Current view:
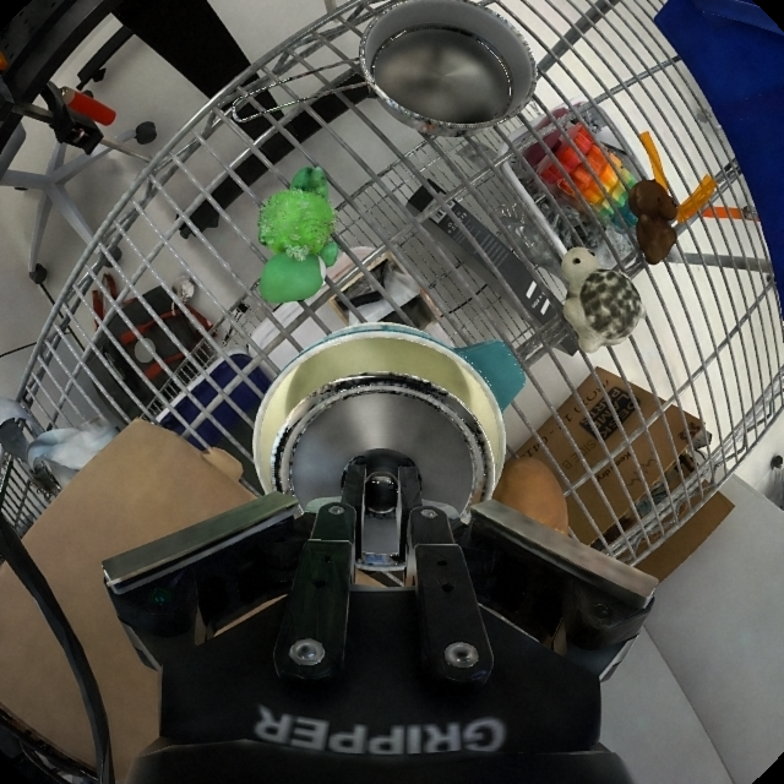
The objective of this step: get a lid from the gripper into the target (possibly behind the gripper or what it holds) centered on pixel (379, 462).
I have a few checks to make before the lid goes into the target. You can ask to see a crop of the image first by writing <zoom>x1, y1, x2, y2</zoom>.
<zoom>100, 280, 550, 730</zoom>
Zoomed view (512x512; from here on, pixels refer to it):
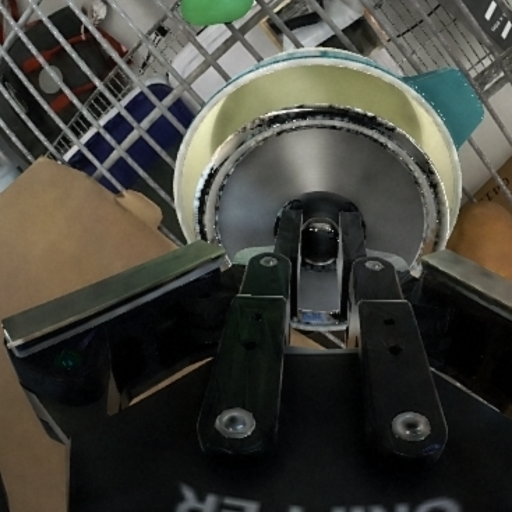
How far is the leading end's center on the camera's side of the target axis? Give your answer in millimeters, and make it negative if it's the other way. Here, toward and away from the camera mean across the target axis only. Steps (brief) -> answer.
Leading end at (320, 228), target at (318, 207)
Gap along the axis ≈ 16.2 mm
Pushed straight in, it lands at (319, 207)
Its miss has a component of 0.2 px further from the camera
Scale that way ≈ 2.05 px/mm
Offset = 0.2 / 2.05 = 0.1 mm
Answer: -0.1
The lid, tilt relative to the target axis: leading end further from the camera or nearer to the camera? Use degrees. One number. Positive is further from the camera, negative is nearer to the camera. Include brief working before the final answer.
If it were straight, the lid would be seen about 33° from end-on
It's seen about 28° from end-on
Its tail end leans 33 - 28 = 5° nearer to the camera, so its leading end points further from the camera
Answer: 5
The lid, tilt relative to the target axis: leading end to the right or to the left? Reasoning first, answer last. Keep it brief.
Leading end at (320, 228)
10 mm back along its center line: (319, 241)
If it were straight, that would be at (321, 243)
The difference has a component of 1.3 px to the left
At about 2.74 px/mm, that's 1.3 / 2.74 = 0.5 mm
Its tail end leans asin(0.5 / 10) = 3° that way, so its leading end points to the right
Answer: right
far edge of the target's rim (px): (322, 311)
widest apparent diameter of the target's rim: 279 px
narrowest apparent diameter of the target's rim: 245 px
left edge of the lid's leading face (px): (212, 228)
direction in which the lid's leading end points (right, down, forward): [0.00, -0.24, 0.97]
